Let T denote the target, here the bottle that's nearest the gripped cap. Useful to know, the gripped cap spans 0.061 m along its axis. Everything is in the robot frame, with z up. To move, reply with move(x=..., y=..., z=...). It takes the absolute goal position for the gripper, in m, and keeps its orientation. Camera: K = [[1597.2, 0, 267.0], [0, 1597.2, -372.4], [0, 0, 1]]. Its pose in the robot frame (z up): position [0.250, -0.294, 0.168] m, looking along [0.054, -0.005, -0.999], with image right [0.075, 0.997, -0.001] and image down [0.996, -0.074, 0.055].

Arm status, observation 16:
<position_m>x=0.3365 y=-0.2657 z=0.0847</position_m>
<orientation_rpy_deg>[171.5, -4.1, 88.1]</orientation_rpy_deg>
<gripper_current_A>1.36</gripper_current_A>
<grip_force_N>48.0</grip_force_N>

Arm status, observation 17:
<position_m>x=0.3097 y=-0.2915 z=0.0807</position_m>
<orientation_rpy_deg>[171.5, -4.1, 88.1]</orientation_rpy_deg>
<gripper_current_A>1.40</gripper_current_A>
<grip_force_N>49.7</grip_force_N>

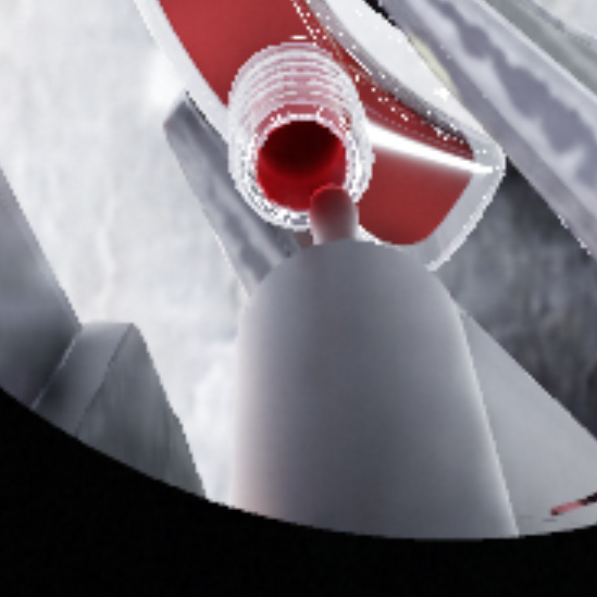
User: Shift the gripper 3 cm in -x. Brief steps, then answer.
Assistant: Now at x=0.3097 y=-0.2915 z=0.0807
Move by x=-0.0300 y=0.0000 z=0.0000
x: 0.3097 - 0.0300 = 0.2797
y: -0.2915 + 0.0000 = -0.2915
z: 0.0807 + 0.0000 = 0.0807
Answer: move(x=0.2797, y=-0.2915, z=0.0807)

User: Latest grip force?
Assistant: 49.7 N

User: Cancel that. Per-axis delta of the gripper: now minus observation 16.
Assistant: x=-0.0268 y=-0.0258 z=-0.0040
